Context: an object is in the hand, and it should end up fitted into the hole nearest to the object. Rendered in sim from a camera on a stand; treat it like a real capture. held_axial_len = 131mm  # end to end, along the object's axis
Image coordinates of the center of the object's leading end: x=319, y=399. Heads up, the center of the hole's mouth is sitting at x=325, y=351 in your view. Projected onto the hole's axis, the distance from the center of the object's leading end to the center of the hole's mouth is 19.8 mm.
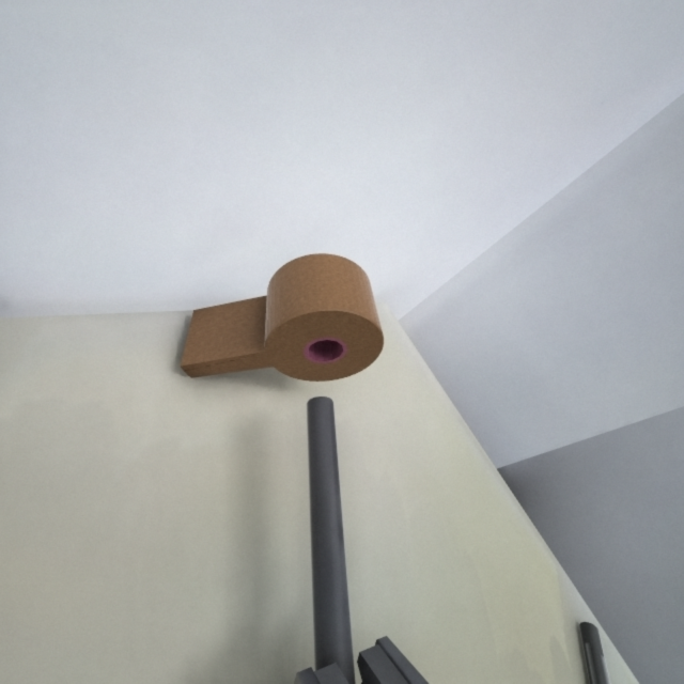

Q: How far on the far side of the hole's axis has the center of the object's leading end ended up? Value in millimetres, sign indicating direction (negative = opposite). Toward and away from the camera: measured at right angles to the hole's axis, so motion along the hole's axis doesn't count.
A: 6.2
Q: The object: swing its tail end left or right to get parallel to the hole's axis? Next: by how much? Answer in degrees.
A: 1° right
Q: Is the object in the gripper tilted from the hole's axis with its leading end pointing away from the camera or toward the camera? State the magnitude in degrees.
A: 7° toward
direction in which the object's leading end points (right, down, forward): [-0.09, -0.86, 0.50]
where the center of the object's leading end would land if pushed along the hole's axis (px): x=316, y=360
